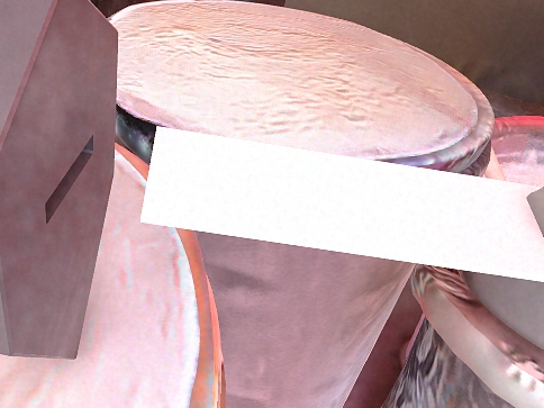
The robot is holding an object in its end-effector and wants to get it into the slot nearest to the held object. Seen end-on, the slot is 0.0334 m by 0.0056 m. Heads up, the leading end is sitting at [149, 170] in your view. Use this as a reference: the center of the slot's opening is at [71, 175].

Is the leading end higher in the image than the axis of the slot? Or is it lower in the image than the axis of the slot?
higher

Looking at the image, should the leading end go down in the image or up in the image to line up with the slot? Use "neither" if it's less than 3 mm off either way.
down

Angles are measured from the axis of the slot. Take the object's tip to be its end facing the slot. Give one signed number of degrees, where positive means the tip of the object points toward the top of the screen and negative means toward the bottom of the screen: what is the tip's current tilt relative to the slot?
-2

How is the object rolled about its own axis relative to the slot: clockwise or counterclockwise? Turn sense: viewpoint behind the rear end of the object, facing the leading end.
counterclockwise

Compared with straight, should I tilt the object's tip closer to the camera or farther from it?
Farther from the camera.

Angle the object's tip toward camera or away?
away

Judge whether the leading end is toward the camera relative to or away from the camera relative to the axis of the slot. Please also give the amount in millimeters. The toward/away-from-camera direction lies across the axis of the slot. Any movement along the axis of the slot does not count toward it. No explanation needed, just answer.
toward, 8.5 mm

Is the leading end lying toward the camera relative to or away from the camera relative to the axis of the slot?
toward

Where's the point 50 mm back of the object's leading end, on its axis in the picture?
[366, 207]

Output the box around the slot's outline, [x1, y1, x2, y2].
[45, 134, 93, 225]

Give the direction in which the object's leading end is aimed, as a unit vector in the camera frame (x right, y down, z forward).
[-0.99, -0.15, -0.07]

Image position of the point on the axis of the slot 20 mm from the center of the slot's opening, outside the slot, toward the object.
[152, 192]

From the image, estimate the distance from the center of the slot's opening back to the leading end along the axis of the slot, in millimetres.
19.7 mm

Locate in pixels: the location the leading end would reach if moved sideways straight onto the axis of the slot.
[151, 192]

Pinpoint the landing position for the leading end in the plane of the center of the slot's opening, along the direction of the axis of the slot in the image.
[64, 153]
